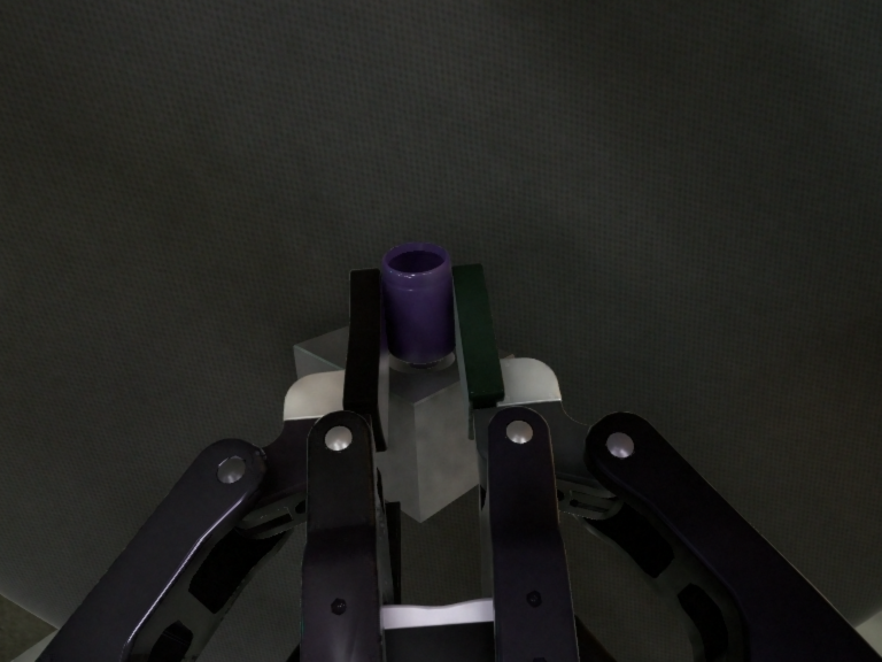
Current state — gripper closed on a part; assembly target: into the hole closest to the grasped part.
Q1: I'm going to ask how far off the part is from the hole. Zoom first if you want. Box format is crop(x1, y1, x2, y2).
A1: crop(300, 190, 570, 460)
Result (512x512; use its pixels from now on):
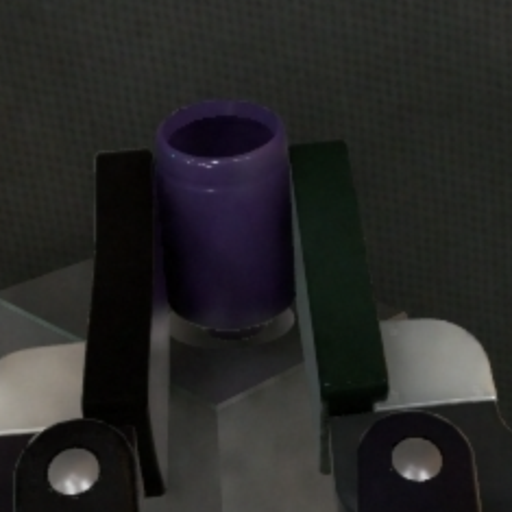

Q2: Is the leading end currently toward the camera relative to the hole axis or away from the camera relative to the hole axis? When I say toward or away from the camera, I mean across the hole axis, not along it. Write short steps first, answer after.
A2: Leading end at [234, 319], hole at [229, 319]
Gap along the axis ≈ 3.5 mm
Pushed straight in, it lands at [235, 342]
Its miss has a component of 23.1 px toward the camera
Scale that way ≈ 3.1 px/mm
Offset = 23.1 / 3.1 = 7.5 mm
Answer: toward

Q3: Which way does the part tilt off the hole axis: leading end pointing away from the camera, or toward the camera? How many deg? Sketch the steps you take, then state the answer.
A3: If it were straight, the part would be seen about 65° from end-on
It's seen about 51° from end-on
Its rear end leans 65 - 51 = 14° toward the camera, so its leading end points away from the camera
Answer: away, 14°

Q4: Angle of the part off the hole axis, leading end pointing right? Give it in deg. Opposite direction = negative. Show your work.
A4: Leading end at [234, 319]
20 mm back along its center line: [225, 195]
If it were straight, that would be at [227, 179]
The difference has a component of 3.3 px left
At about 7.87 px/mm, that's 3.3 / 7.87 = 0.4 mm
Its rear end leans asin(0.4 / 20) = 1° that way, so its leading end points right
Answer: 1

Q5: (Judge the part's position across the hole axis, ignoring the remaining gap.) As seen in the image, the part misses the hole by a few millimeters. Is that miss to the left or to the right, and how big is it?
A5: To the right, 0.7 mm

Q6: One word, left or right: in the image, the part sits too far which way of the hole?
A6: right

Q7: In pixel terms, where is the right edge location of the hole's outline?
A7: [294, 316]

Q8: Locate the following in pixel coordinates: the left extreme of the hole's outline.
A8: [164, 323]

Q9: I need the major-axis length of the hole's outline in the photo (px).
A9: 130 px

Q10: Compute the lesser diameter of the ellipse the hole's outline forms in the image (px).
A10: 55 px

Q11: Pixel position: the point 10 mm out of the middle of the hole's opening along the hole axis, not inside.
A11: [226, 254]

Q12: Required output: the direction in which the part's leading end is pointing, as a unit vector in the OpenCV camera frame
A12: [0.04, 0.80, 0.59]

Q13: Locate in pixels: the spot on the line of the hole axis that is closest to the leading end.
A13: [228, 297]
